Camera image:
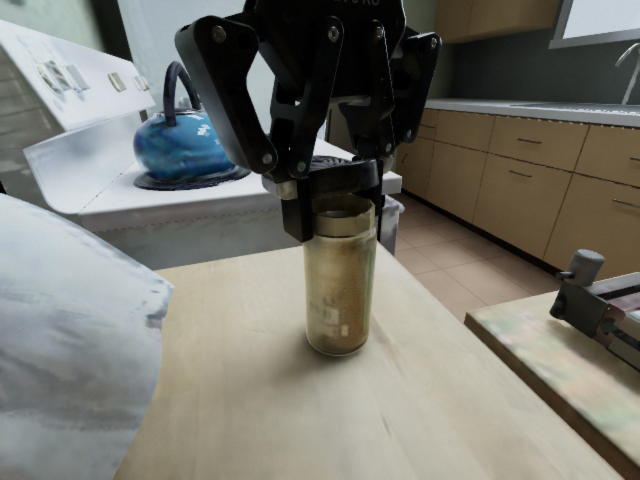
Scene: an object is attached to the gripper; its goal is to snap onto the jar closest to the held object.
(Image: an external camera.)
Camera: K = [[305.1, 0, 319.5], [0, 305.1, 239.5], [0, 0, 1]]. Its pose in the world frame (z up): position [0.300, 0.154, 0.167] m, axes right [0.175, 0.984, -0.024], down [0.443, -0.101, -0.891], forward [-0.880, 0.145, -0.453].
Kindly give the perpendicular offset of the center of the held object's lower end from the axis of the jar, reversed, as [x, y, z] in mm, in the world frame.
[-0.7, 0.9, 0.0]
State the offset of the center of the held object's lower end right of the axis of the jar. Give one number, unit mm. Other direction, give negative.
-0.7
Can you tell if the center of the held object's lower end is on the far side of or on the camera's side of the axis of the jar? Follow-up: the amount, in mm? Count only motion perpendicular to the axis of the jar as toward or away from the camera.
Camera's side, 0.8 mm
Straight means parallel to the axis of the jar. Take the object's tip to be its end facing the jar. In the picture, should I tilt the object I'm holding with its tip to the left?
Yes
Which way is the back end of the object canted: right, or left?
It's canted left.
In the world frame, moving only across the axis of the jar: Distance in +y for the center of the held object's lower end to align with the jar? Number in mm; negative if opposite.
0.9
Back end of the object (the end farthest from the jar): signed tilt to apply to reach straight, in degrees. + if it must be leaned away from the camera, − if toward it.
-11°
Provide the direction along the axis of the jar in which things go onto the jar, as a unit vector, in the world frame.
[0.00, 0.00, -1.00]
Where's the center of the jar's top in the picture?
(339, 204)
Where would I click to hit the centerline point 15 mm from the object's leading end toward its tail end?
(333, 166)
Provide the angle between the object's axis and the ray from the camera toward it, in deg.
83 degrees
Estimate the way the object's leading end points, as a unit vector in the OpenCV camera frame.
[0.18, 0.95, 0.26]
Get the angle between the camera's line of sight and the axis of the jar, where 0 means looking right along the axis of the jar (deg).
70 degrees
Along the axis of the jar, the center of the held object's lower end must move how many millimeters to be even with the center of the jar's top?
8.0 mm
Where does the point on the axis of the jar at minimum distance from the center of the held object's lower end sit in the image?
(339, 191)
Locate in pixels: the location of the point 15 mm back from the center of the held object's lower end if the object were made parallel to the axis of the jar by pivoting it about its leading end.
(338, 166)
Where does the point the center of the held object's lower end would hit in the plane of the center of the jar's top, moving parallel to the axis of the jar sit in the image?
(337, 204)
